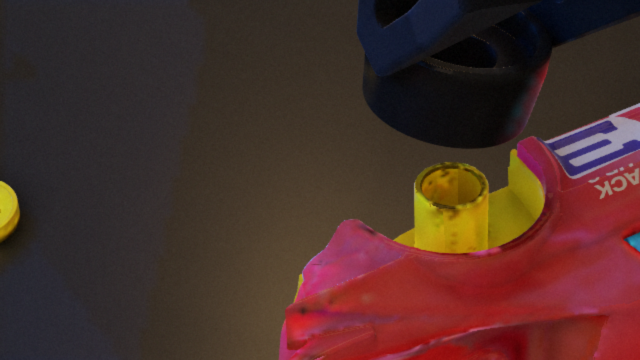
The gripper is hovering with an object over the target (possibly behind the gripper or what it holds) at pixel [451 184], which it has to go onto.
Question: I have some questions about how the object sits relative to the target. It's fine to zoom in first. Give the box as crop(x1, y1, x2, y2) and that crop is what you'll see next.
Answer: crop(280, 0, 560, 280)
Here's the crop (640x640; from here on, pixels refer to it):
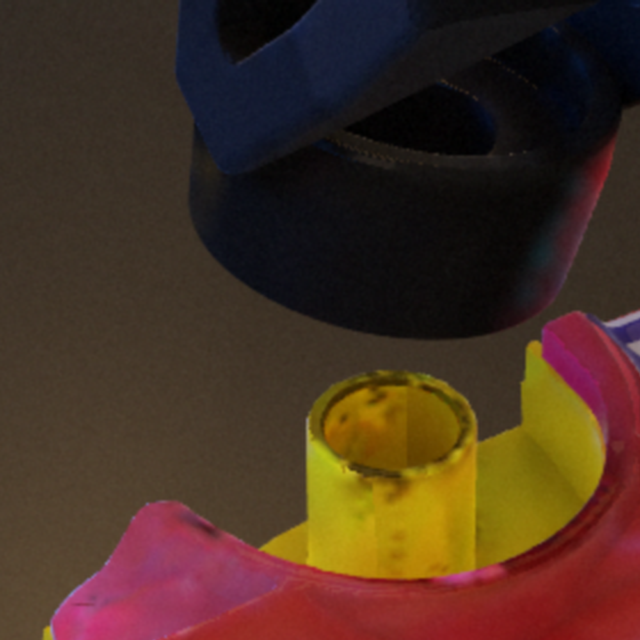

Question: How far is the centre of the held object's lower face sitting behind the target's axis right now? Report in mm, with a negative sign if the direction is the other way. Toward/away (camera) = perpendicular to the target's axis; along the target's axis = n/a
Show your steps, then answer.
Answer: Lower end at (377, 232), target at (391, 422)
Gap along the axis ≈ 26.2 mm
Pushed straight on, it lands at (377, 406)
Its miss has a component of 15.5 px away from the viewer
Scale that way ≈ 5.47 px/mm
Offset = 15.5 / 5.47 = 2.8 mm
Answer: 2.8

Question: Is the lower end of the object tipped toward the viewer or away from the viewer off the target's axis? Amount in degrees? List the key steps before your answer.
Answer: If it were straight, the object would be seen about 52° from end-on
It's seen about 59° from end-on
Its top leans 59 - 52 = 7° away from the viewer, so its lower end points toward the viewer
Answer: 7 degrees toward

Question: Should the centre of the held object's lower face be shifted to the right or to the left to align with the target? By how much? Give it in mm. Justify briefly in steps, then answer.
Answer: Lower end at (377, 232), target at (391, 422)
Gap along the axis ≈ 26.2 mm
Pushed straight on, it lands at (377, 406)
Its miss has a component of 14.0 px to the left
Scale that way ≈ 8.47 px/mm
Offset = 14.0 / 8.47 = 1.7 mm
Answer: 1.7 mm right
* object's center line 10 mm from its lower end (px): (394, 158)
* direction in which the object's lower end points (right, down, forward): [-0.16, 0.81, 0.56]
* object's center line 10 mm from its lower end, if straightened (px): (377, 161)
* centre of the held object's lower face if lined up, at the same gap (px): (391, 247)
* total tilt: 13 degrees
